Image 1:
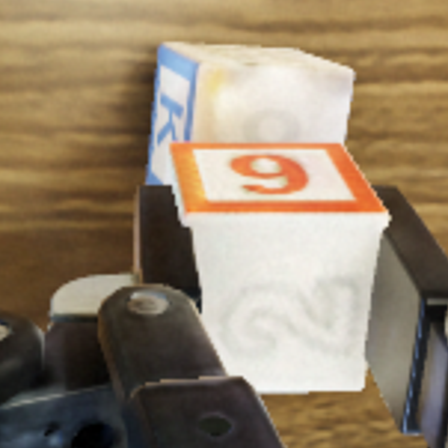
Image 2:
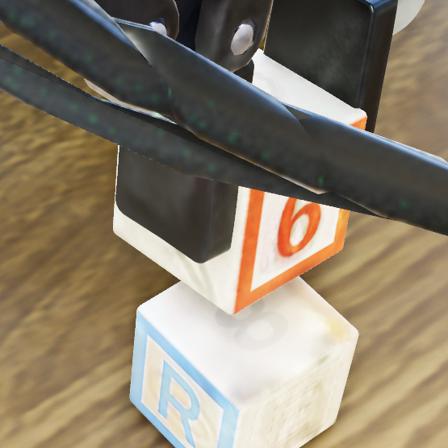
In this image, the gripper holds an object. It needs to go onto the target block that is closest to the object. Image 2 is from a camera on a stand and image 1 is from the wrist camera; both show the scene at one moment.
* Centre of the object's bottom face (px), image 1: (247,223)
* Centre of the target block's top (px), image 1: (268,148)
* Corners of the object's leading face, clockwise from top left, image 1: (165,137), (343,140), (322,302), (156,301)
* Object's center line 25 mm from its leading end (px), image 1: (271,293)
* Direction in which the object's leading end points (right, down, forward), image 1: [-0.03, -0.43, 0.90]
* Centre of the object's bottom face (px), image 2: (228,242)
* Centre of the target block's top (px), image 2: (248,318)
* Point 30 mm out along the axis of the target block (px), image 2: (265,203)
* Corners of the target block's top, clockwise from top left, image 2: (133,306), (255,232), (363,330), (241,412)
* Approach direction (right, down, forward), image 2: [-0.09, 0.59, 0.80]
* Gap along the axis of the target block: 6.5 mm
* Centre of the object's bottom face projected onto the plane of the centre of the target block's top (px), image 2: (225,265)
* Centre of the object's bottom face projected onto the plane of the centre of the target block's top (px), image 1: (235,212)

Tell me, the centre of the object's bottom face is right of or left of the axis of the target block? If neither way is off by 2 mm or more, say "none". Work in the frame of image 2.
Left

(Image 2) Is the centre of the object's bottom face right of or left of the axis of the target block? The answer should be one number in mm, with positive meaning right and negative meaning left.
-5.4

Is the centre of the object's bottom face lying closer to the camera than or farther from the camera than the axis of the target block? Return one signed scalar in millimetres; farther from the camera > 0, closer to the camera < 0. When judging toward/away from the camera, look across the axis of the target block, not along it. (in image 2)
11.4

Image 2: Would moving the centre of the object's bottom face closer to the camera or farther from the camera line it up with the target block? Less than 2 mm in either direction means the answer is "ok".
Closer

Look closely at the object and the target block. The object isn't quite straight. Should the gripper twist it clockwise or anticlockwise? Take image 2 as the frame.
clockwise

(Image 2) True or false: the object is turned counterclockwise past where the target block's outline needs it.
True

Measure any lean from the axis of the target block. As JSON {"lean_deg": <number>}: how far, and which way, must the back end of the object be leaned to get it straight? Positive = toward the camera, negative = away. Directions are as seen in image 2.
{"lean_deg": 11}

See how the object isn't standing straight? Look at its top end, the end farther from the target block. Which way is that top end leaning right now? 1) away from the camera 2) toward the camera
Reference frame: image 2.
1
